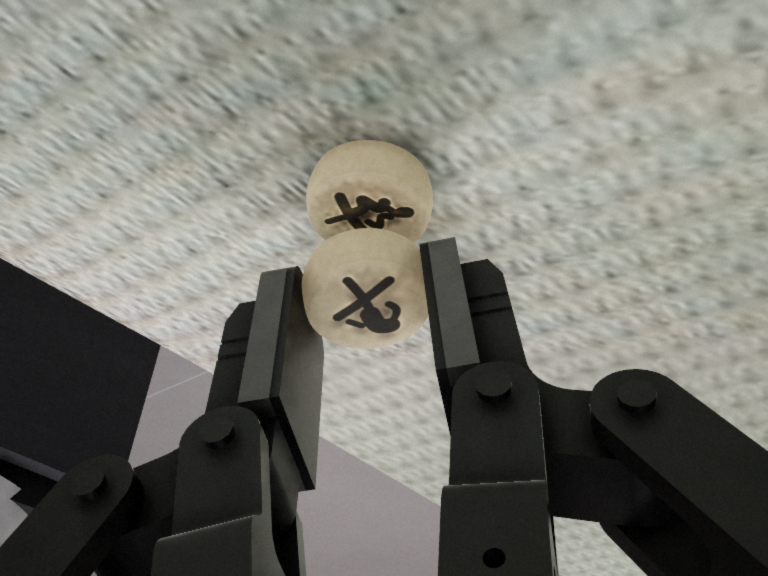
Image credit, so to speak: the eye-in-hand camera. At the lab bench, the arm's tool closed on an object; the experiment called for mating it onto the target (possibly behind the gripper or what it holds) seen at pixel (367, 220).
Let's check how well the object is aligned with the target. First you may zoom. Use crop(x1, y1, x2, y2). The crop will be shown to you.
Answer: crop(230, 130, 500, 400)
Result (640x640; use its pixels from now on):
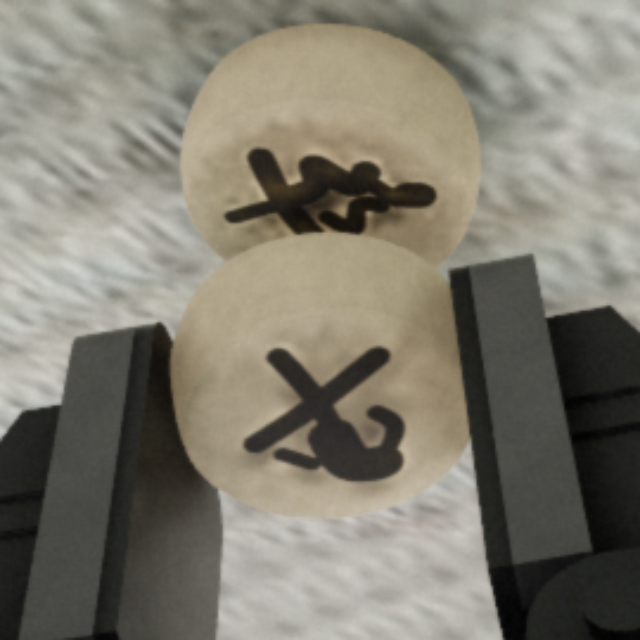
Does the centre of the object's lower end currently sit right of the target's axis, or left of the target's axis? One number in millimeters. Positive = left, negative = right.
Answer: -0.8
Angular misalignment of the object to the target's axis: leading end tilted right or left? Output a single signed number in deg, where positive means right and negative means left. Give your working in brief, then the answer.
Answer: Leading end at [322, 333]
10 mm back along its center line: [328, 421]
If it were straight, that would be at [311, 432]
The difference has a component of 14.8 px right
At about 12.65 px/mm, that's 14.8 / 12.65 = 1.2 mm
Its back end leans asin(1.2 / 10) = 7° that way, so its leading end points left
Final answer: -7
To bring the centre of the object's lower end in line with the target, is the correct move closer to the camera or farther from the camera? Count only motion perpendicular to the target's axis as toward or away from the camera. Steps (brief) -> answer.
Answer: Leading end at [322, 333], target at [325, 213]
Gap along the axis ≈ 8.0 mm
Pushed straight on, it lands at [330, 259]
Its miss has a component of 45.5 px farther from the camera
Scale that way ≈ 7.85 px/mm
Offset = 45.5 / 7.85 = 5.8 mm
Final answer: Closer
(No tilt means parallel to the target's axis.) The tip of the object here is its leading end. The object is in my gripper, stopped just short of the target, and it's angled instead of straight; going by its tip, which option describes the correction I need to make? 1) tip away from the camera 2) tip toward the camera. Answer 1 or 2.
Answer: 2
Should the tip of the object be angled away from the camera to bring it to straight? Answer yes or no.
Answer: no
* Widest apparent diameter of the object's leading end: 290 px
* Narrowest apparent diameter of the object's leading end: 207 px
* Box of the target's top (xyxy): [185, 111, 467, 304]
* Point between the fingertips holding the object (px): [330, 437]
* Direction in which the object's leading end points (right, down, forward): [-0.06, -0.71, 0.70]
